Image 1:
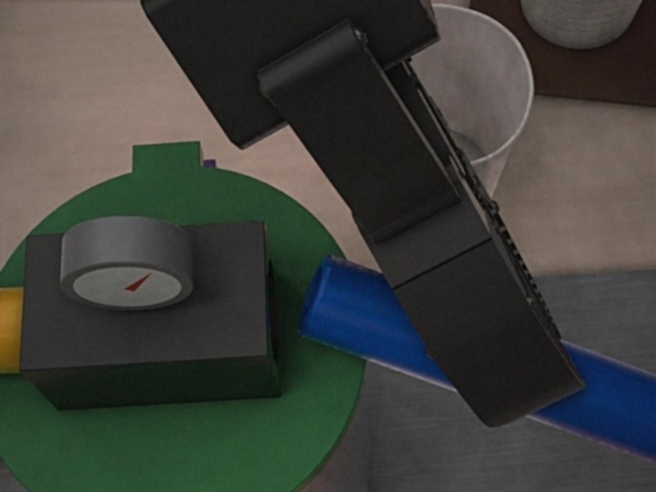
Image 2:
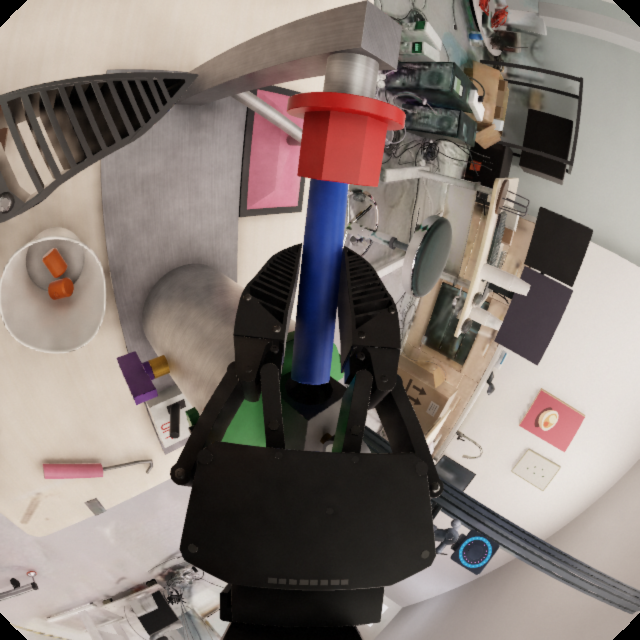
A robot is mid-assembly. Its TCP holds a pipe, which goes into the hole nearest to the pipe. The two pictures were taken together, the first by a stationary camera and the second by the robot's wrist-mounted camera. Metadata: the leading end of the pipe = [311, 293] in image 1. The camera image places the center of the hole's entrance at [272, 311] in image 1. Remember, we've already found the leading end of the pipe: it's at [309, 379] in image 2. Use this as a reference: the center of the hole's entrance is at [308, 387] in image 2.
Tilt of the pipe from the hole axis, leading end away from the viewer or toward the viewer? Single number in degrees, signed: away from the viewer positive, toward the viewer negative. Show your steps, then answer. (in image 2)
If it were straight, the pipe would be seen about 48° from end-on
It's seen about 74° from end-on
Its back end leans 74 - 48 = 26° away from the viewer, so its leading end points toward the viewer
=> -26

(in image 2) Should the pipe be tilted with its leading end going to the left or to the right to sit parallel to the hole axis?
left

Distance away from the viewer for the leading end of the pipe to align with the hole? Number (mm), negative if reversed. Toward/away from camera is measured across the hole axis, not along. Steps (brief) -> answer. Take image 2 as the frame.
Image 2: leading end at [309, 379], hole at [308, 387]
Image 1: leading end at [311, 293], hole at [272, 311]
Let g be the gap along the axis, d the offset away from image 2's camera, and s the offset to the right in image 2
s ≈ -0.2 mm
In image 2 it looks 4.9 mm out along the axis: 0.72 g + 0.69 d = 4.9
In image 1 it looks -4.3 mm across the axis (down is positive): 0.94 d + 0.35 s = -4.3
Solving: g = 11.1 mm, d = -4.5 mm
=> 4.5
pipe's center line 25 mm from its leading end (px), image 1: [396, 324]
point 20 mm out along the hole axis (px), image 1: [345, 306]
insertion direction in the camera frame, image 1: [-1.00, 0.07, 0.04]
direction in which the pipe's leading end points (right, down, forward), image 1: [-0.93, -0.35, -0.13]
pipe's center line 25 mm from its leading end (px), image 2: [313, 337]
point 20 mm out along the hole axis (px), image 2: [312, 362]
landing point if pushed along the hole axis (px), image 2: [307, 392]
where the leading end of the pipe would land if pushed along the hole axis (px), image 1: [271, 296]
